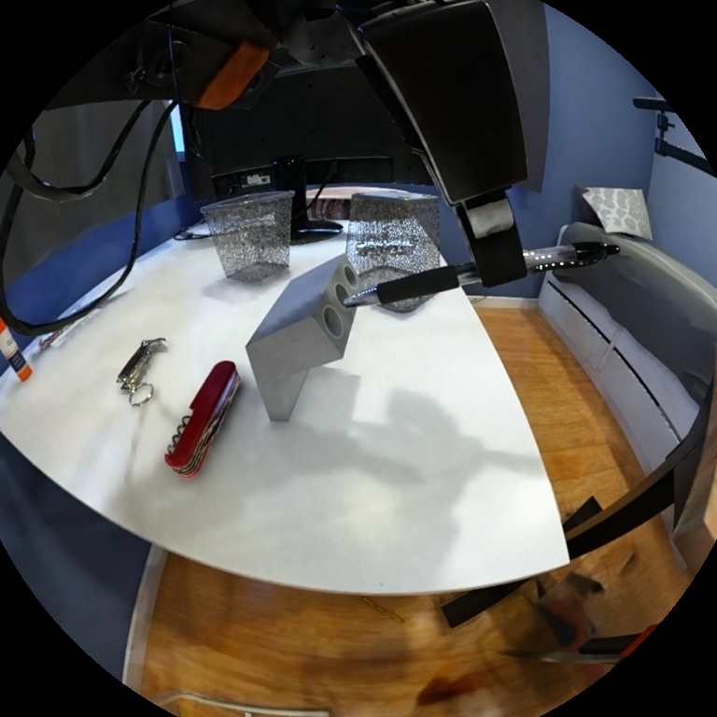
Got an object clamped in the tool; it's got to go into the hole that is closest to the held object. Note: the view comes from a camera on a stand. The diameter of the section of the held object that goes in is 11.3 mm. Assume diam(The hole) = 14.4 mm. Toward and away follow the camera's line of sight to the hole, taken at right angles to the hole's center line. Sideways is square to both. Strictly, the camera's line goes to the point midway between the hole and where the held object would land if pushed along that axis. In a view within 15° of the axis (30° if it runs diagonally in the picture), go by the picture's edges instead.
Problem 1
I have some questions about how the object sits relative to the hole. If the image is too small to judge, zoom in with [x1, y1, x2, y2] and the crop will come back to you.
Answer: [310, 240, 430, 360]
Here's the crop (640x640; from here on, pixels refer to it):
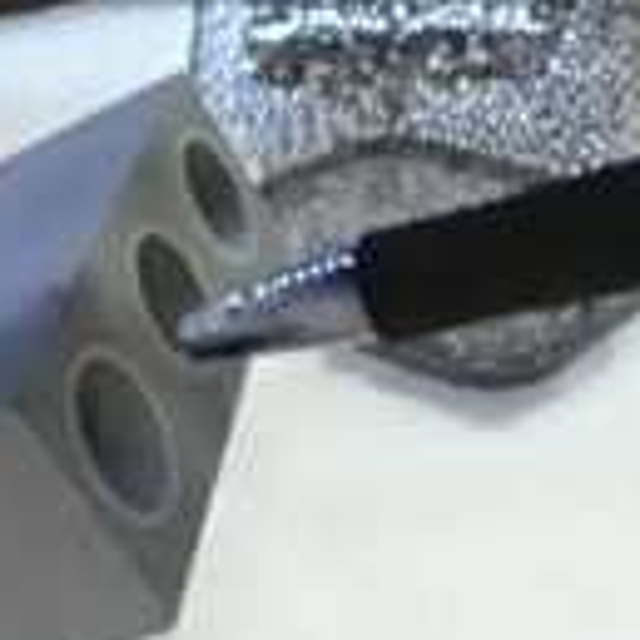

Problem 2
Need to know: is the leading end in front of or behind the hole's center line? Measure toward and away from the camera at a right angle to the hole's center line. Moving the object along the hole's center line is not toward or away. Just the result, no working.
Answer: in front

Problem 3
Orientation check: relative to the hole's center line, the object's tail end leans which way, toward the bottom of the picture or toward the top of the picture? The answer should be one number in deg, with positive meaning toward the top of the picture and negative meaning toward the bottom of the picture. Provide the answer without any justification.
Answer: -6

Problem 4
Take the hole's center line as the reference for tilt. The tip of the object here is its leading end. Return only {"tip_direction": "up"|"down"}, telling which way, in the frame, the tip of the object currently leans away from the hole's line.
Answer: {"tip_direction": "up"}

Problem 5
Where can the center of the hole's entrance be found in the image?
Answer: (176, 299)

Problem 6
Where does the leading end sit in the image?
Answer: (189, 340)

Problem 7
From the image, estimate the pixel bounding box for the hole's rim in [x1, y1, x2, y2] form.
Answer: [135, 233, 215, 367]

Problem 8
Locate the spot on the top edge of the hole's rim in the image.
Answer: (148, 233)

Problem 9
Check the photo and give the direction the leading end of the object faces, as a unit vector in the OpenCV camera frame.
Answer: [-0.91, 0.17, 0.38]

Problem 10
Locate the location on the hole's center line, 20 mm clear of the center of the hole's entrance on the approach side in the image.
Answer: (356, 224)

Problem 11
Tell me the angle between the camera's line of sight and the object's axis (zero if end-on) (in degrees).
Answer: 67

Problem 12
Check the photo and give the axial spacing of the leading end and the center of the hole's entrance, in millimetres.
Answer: 1

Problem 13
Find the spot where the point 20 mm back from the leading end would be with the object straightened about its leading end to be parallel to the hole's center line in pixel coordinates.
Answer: (373, 266)

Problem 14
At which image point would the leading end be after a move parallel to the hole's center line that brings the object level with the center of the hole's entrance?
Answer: (182, 343)
